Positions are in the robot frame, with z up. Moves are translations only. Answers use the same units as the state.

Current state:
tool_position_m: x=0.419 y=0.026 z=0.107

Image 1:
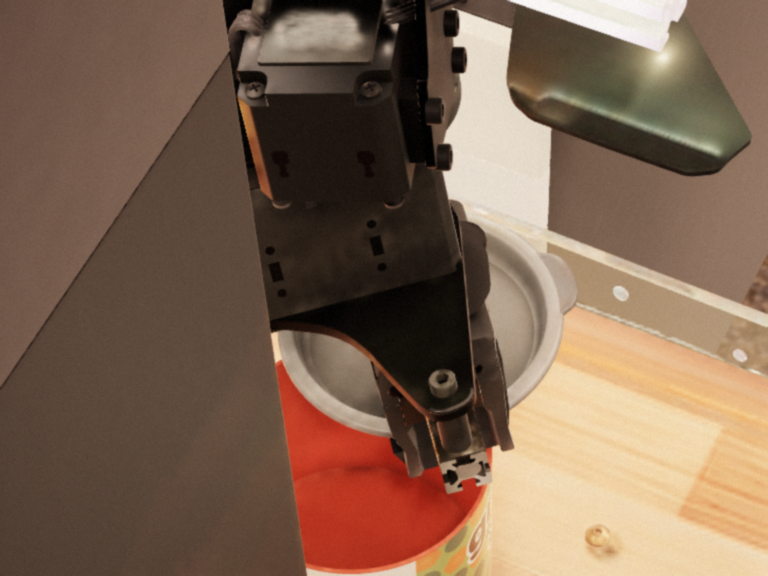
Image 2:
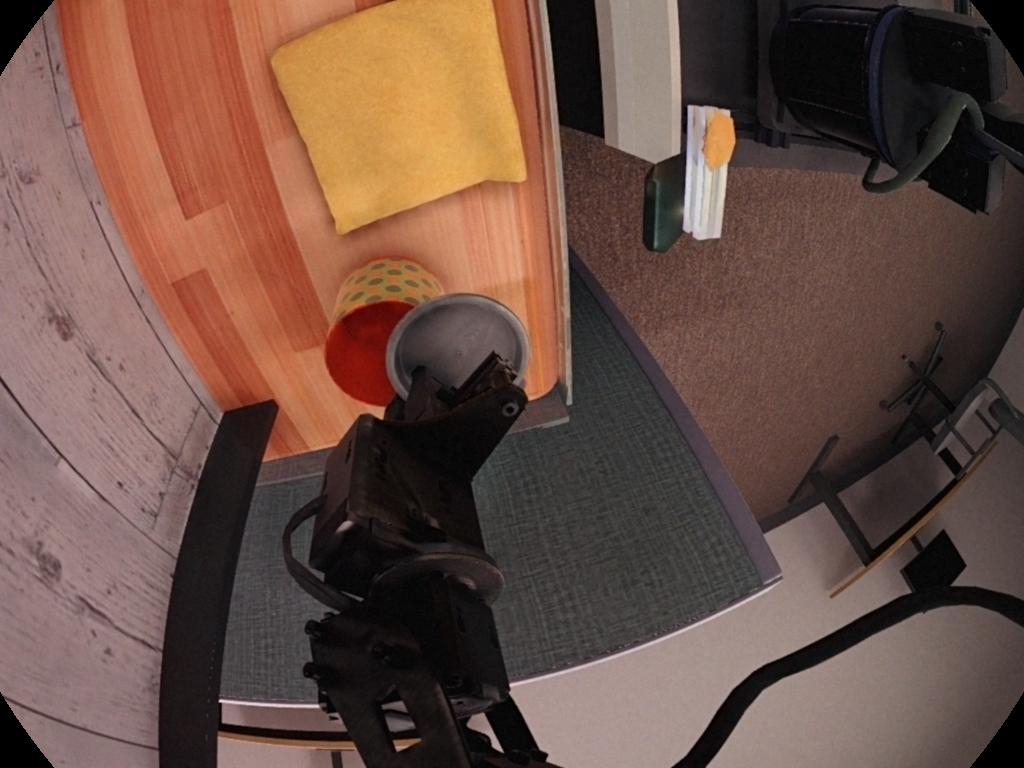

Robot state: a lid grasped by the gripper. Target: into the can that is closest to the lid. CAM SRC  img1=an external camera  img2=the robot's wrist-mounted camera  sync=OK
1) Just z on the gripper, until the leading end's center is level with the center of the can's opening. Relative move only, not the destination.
x=0.000 y=0.000 z=-0.006
